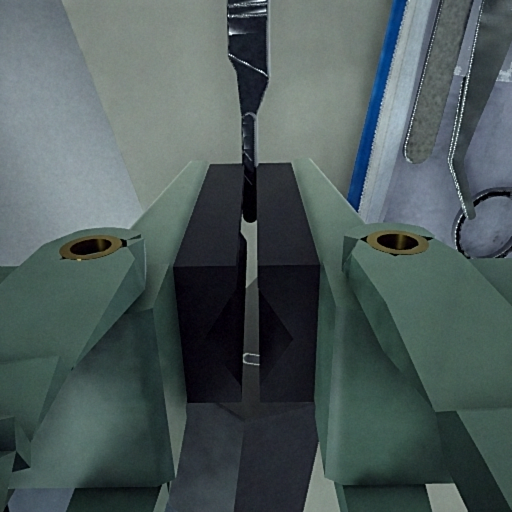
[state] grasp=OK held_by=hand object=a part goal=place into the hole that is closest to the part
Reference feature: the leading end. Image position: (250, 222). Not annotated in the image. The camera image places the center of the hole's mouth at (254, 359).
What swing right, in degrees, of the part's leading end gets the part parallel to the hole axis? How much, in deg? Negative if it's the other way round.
-7

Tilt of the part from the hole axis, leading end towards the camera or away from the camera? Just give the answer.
towards

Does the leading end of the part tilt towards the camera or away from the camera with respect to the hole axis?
towards

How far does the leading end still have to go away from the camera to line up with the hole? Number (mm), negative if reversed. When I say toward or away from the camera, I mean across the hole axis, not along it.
-2.3

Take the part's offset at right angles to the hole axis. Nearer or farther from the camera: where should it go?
nearer

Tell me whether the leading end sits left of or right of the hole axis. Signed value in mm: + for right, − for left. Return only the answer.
-4.6

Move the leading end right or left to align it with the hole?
right
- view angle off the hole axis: 52 degrees
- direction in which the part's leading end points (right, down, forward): [0.01, 0.98, 0.18]
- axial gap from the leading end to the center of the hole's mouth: 34.4 mm
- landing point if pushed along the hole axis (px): (237, 351)
